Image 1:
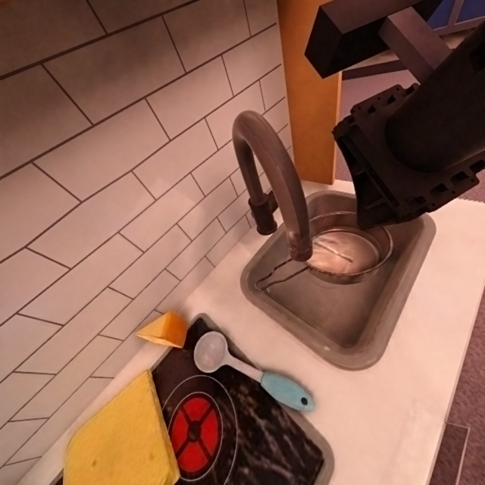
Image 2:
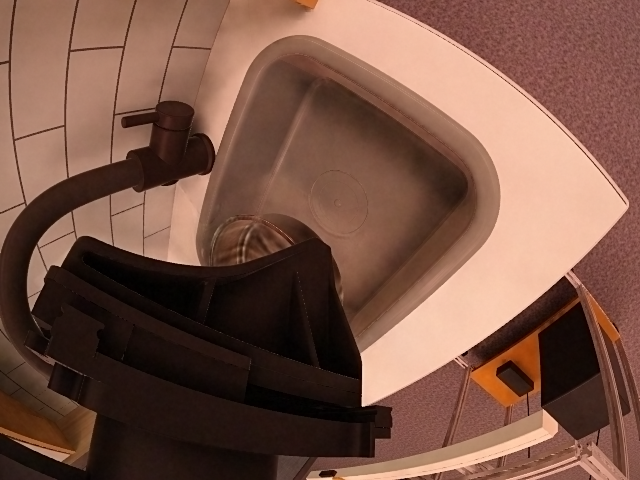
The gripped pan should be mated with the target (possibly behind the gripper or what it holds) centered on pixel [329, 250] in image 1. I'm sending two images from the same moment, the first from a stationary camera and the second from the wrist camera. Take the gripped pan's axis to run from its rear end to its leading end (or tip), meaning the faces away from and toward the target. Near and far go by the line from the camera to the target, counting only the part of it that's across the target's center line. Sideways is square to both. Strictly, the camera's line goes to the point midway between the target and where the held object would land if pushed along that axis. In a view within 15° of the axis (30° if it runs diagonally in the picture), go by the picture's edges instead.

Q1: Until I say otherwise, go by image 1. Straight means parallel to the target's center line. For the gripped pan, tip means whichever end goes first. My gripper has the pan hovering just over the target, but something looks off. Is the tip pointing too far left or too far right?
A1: Too far right.
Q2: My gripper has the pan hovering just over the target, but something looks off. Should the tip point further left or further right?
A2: Further left.
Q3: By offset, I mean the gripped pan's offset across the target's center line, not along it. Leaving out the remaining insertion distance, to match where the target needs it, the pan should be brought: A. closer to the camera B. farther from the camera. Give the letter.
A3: B
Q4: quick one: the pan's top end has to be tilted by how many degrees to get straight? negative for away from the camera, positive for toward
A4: +4°
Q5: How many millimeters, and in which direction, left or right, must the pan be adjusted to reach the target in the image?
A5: 10 mm, left
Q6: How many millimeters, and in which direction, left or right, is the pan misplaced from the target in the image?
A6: 10 mm, right
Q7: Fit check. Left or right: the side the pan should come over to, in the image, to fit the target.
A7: Left
